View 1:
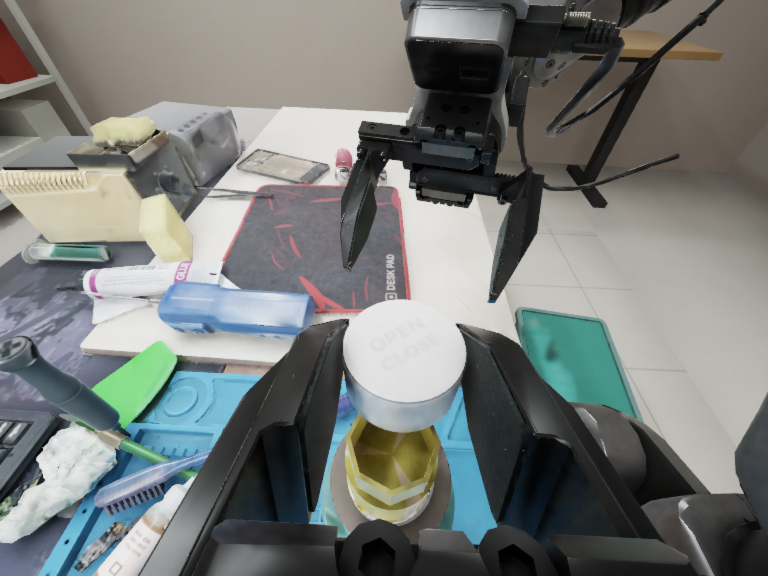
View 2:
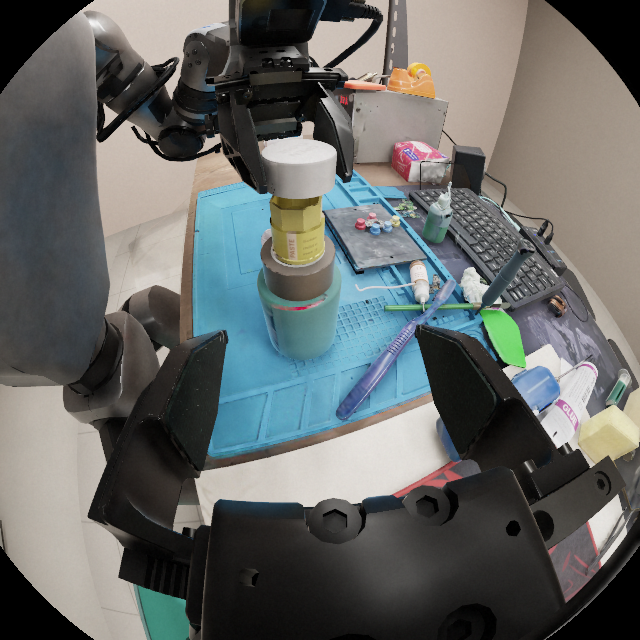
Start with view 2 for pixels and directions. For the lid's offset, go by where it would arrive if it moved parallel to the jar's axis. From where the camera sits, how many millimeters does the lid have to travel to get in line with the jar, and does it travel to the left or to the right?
1.8 mm, to the left
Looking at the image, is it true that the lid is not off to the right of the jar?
No
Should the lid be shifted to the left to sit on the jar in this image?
Yes
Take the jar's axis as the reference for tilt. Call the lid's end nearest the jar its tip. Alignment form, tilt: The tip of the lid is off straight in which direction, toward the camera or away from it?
The tip is off straight by 2° away from the camera.
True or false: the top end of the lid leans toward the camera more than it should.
True
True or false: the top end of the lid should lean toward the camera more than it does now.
False
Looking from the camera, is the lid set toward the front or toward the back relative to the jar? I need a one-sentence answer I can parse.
It is set toward the front.
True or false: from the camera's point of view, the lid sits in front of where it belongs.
True
